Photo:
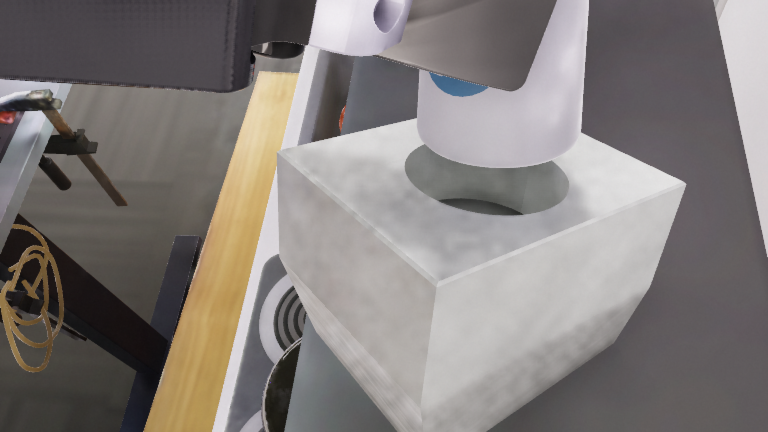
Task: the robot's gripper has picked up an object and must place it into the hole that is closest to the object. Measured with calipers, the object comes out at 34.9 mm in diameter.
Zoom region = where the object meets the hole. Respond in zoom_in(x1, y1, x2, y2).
zoom_in(370, 0, 700, 330)
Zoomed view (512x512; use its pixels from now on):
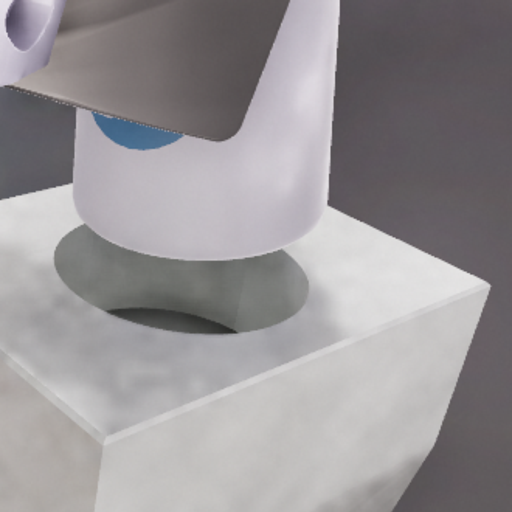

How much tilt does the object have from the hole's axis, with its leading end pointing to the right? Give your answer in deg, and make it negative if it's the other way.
6

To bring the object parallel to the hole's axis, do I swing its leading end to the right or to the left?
Left

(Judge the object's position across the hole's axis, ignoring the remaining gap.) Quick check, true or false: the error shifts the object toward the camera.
False

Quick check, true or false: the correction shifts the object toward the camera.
True
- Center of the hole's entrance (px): x=180, y=267
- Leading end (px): x=196, y=212
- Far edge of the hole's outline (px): x=189, y=215
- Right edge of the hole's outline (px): x=309, y=287
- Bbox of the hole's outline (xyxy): [53, 212, 308, 334]
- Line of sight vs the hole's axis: 63°
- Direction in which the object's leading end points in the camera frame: [0.04, 0.86, 0.51]
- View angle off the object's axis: 66°
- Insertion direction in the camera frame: [-0.06, 0.85, 0.53]
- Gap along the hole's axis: 6.3 mm
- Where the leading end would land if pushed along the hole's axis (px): x=189, y=251
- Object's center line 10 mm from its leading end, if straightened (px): x=207, y=145
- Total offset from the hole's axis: 5.4 mm
